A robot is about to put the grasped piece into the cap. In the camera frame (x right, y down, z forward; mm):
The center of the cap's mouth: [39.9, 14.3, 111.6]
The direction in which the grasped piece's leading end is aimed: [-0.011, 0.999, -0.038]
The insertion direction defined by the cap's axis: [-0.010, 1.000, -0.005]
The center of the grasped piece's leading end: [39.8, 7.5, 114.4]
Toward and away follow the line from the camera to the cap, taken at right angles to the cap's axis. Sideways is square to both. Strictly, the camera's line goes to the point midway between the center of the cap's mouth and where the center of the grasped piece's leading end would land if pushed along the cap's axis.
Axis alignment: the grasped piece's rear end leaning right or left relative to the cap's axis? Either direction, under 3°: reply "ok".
ok

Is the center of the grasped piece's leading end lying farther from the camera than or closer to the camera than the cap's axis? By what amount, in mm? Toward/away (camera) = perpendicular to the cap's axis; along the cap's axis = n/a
farther, 2 mm

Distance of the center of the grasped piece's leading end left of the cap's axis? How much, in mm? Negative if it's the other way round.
1

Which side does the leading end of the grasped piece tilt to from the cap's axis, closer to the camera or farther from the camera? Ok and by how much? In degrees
closer, 2°
